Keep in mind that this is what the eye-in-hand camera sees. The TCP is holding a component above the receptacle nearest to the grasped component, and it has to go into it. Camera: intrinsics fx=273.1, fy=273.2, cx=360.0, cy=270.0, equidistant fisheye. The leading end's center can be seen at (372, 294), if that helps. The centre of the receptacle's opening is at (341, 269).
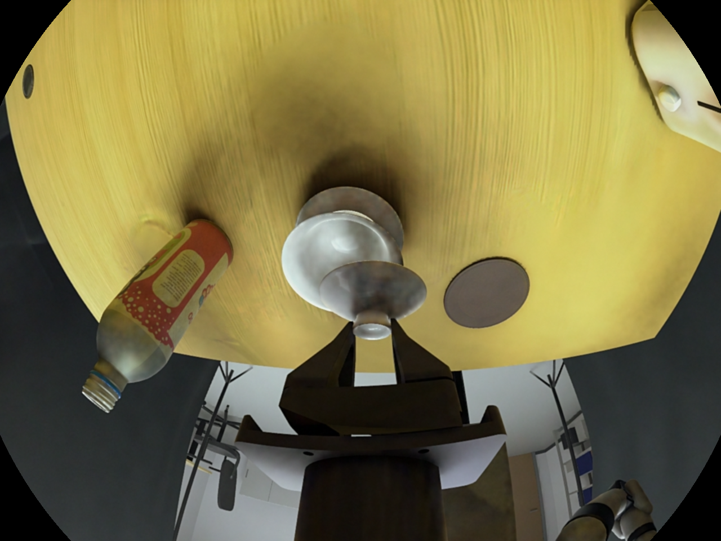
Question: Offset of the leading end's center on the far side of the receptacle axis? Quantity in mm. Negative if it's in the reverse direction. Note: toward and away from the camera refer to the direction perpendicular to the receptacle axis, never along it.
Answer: 8.9

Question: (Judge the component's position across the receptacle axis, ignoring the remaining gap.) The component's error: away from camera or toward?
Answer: Away from the camera.

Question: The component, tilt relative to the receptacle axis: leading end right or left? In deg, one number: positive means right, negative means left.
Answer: -4

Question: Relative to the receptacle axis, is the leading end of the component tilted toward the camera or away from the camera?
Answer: toward
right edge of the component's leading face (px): (424, 298)
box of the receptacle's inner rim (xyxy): [285, 217, 399, 310]
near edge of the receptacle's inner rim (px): (346, 216)
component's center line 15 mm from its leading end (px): (372, 313)
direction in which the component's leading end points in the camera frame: [0.04, -0.78, 0.62]
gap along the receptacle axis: 11.4 mm
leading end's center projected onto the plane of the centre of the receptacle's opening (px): (373, 284)
